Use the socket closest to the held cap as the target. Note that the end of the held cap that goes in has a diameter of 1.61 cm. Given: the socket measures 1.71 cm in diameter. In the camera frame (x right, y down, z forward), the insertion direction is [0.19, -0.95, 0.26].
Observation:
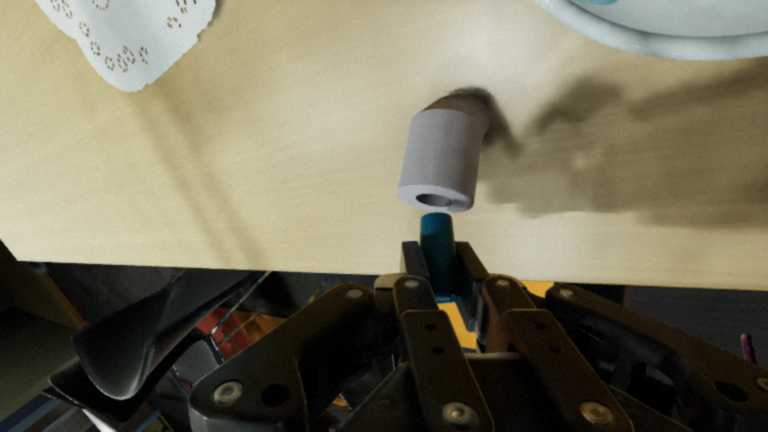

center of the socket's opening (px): (434, 200)
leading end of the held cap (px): (436, 218)
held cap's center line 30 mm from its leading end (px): (438, 286)
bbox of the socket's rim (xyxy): [415, 193, 453, 207]
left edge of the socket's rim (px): (415, 197)
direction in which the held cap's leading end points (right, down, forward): [0.02, -0.92, 0.40]
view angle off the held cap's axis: 67 degrees

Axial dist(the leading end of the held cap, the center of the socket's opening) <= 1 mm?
no
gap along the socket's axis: 9.2 mm
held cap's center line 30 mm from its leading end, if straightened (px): (425, 286)
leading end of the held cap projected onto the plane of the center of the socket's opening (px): (439, 198)

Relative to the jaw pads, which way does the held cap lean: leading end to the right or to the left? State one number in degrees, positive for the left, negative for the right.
-1

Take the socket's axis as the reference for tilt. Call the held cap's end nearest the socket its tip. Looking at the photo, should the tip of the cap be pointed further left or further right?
It should be pointed further right.

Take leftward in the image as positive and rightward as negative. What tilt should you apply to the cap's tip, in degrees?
-10°

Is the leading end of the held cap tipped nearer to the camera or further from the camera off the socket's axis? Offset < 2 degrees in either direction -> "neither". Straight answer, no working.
further

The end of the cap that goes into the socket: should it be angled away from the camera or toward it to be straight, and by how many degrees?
Toward the camera, 8°

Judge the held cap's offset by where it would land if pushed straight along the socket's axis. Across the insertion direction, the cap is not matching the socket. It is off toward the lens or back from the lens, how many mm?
Toward the lens, 3.8 mm.

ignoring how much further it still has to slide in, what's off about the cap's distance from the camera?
it's too close
